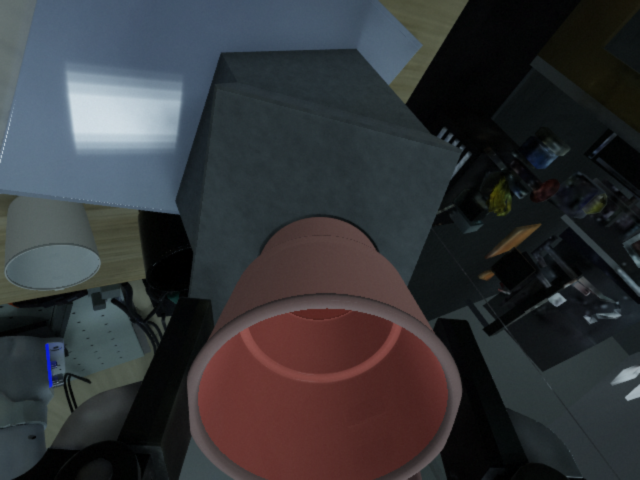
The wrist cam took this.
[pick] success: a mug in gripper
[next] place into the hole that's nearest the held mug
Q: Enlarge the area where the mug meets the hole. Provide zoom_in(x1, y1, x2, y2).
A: zoom_in(130, 120, 460, 450)
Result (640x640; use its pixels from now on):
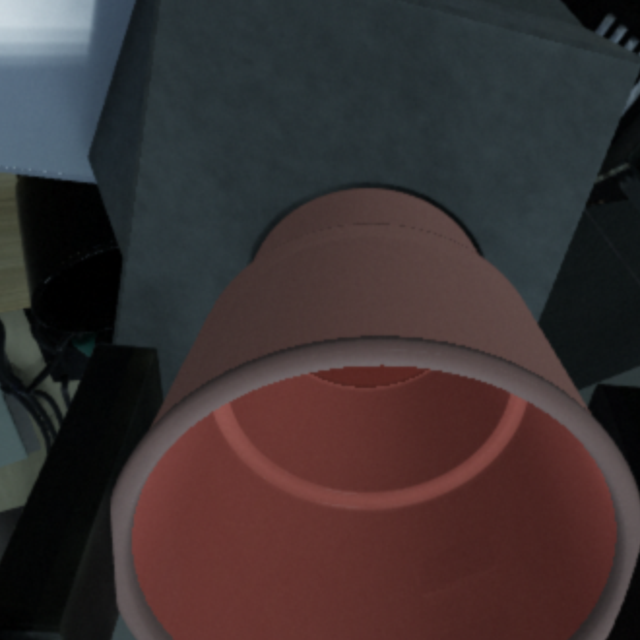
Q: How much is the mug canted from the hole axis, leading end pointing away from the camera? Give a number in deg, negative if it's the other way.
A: -0.1
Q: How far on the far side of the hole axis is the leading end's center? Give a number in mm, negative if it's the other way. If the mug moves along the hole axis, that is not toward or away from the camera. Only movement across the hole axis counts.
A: -2.7
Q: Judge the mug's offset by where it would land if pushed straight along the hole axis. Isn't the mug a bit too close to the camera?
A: Yes
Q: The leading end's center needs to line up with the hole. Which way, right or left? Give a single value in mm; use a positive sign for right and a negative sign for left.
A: -0.2
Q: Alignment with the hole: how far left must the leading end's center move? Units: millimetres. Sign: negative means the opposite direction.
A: +0.2
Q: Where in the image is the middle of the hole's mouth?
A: (366, 299)
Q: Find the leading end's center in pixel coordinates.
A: (366, 294)
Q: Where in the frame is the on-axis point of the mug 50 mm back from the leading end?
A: (372, 473)
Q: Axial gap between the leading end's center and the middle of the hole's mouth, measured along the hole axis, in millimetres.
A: 2.8 mm
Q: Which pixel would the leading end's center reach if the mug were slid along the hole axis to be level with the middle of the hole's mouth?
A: (366, 288)
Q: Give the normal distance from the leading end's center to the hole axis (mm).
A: 2.7 mm
